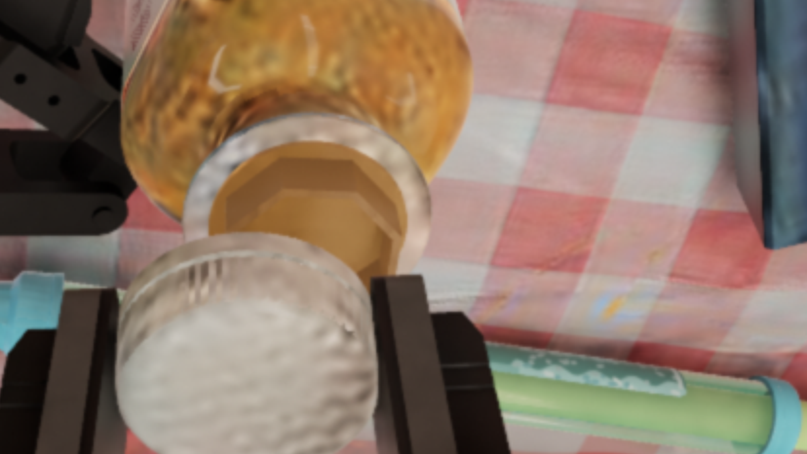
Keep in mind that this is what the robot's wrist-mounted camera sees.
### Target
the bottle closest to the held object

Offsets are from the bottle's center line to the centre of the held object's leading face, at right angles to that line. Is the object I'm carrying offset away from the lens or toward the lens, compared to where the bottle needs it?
It's offset toward the lens.
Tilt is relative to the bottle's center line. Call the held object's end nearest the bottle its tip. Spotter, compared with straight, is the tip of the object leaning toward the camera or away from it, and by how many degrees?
Toward the camera, 7°
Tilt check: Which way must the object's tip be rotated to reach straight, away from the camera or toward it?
The tip must be rotated 7° away from the camera.
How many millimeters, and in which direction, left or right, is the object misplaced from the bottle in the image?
10.5 mm, left
